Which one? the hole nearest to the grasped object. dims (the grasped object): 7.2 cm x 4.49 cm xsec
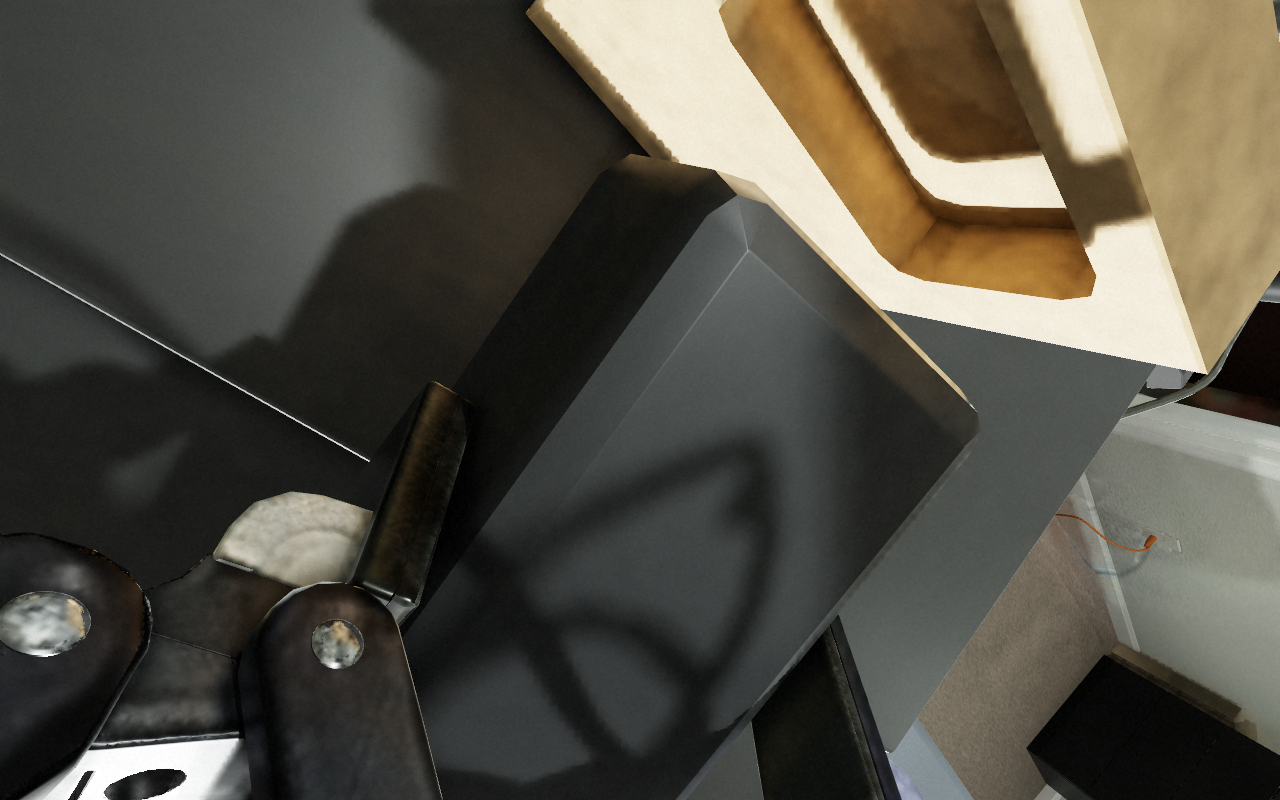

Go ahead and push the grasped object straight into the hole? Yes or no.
No. Swing the grasped object's rear end 10 degrees toward the viewer, pivoting on its leading end. Then guide it straight in.
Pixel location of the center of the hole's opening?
(905, 153)
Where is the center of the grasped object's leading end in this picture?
(815, 278)
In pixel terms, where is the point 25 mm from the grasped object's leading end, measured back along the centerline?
(725, 397)
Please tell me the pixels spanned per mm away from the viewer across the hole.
3.6
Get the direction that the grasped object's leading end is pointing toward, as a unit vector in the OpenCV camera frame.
[0.59, -0.80, -0.12]
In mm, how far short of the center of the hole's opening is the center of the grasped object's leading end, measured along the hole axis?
27.2 mm
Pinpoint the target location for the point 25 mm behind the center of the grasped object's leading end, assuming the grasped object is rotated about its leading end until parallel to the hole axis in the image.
(726, 396)
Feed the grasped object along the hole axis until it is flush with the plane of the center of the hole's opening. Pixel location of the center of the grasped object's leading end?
(908, 154)
